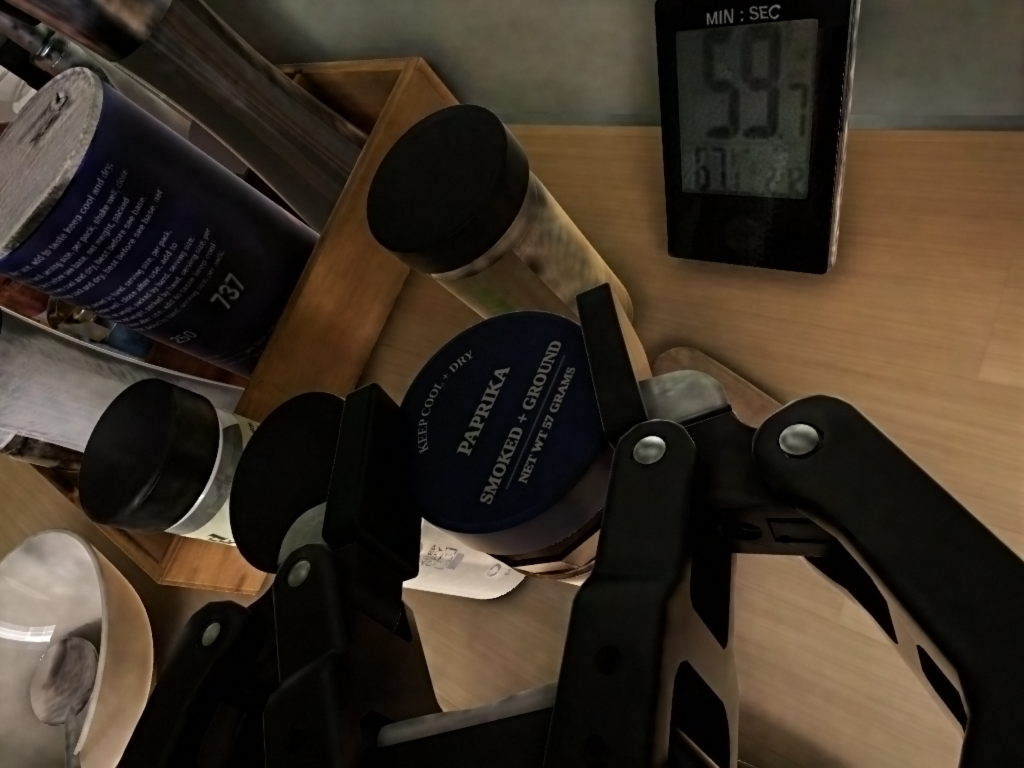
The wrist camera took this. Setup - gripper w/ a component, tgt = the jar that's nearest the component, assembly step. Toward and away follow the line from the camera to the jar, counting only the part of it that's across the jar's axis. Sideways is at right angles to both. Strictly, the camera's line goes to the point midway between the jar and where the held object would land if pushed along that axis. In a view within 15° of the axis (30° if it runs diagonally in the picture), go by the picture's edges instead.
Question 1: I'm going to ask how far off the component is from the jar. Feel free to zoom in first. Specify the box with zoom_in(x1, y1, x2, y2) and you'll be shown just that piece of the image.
zoom_in(300, 230, 760, 690)
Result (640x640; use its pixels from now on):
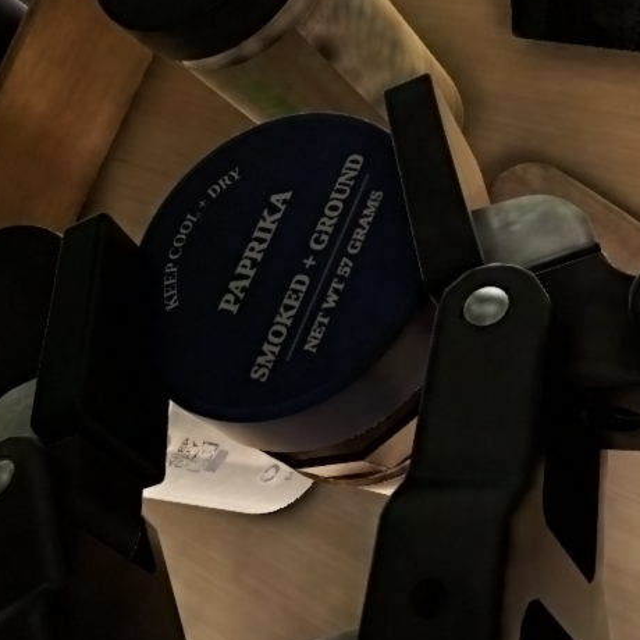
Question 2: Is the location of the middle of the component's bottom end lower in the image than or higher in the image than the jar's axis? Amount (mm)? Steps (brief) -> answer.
Leading end at (308, 292), jar at (321, 326)
Gap along the axis ≈ 5.8 mm
Pushed straight on, it lands at (326, 302)
Its miss has a component of 23.6 px up in the image
Scale that way ≈ 6.32 px/mm
Offset = 23.6 / 6.32 = 3.7 mm
So: 3.7 mm higher
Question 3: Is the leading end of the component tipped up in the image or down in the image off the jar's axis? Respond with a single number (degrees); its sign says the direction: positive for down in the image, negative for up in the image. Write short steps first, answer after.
Leading end at (308, 292)
10 mm back along its center line: (279, 263)
If it were straight, that would be at (275, 273)
The difference has a component of 10.6 px up in the image
At about 6.86 px/mm, that's 10.6 / 6.86 = 1.5 mm
Its tail end leans asin(1.5 / 10) = 9° that way, so its leading end points down in the image
So: 9
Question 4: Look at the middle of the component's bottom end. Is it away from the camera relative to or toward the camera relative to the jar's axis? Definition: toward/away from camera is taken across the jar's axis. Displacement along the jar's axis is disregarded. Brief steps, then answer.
Leading end at (308, 292), jar at (321, 326)
Gap along the axis ≈ 5.8 mm
Pushed straight on, it lands at (326, 302)
Its miss has a component of 7.8 px away from the camera
Scale that way ≈ 5.35 px/mm
Offset = 7.8 / 5.35 = 1.5 mm
So: away
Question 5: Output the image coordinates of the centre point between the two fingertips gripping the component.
(266, 185)
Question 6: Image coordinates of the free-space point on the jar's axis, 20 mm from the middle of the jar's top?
(254, 291)
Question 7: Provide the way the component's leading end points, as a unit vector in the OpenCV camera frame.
[0.44, 0.48, 0.76]
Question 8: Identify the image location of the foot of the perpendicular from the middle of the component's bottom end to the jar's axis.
(303, 317)
